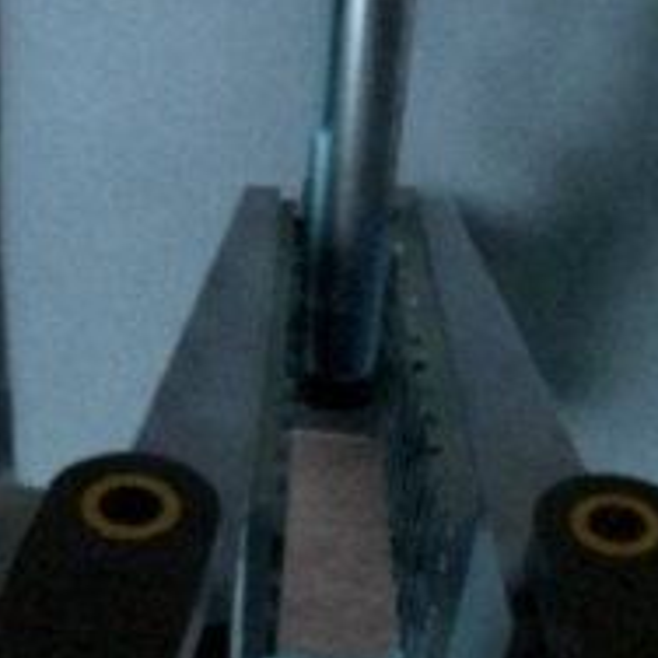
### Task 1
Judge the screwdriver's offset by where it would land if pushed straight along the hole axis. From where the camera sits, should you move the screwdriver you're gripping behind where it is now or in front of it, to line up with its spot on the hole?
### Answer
Behind

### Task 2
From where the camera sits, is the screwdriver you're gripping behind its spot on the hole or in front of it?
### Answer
In front

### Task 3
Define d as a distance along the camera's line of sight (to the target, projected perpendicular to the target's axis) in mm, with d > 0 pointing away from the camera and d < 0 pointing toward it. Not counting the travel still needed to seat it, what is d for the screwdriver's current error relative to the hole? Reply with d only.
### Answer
-1.7

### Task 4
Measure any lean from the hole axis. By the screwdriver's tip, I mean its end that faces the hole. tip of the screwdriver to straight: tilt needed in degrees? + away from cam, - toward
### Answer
-2°

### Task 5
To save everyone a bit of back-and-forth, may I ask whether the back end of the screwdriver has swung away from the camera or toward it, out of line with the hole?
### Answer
Toward

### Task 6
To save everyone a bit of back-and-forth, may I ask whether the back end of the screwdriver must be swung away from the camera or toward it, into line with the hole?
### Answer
Away
